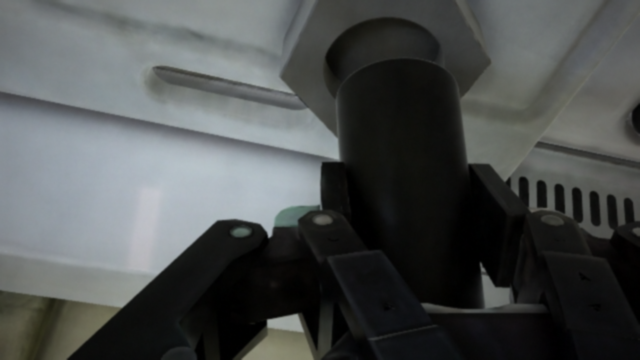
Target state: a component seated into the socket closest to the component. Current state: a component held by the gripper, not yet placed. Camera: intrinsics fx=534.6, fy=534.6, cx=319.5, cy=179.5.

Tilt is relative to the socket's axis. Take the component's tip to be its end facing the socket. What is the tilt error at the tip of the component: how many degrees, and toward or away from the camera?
14° toward the camera
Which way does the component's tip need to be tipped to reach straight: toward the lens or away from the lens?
Away from the lens, by 14°.
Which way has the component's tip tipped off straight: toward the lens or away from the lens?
Toward the lens, by 14°.
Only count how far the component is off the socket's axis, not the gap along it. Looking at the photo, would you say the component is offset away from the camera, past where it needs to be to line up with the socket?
No
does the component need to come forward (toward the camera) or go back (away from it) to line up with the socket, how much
back, 0.8 mm
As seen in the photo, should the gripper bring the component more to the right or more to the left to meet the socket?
It should bring it more to the left.
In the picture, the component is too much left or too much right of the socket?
Too much right
